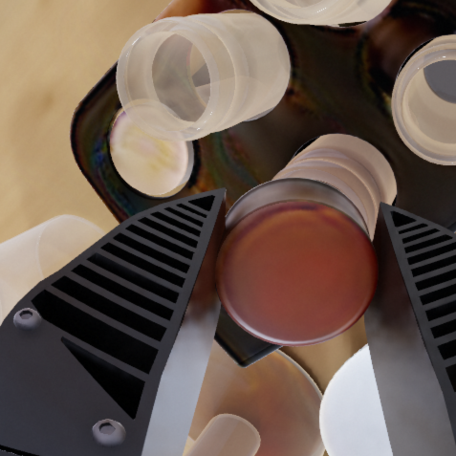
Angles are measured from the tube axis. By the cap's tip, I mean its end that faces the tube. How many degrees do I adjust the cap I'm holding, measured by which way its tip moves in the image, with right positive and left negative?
19°
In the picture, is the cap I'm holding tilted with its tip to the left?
Yes
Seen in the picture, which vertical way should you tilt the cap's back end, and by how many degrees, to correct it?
Down, 3°
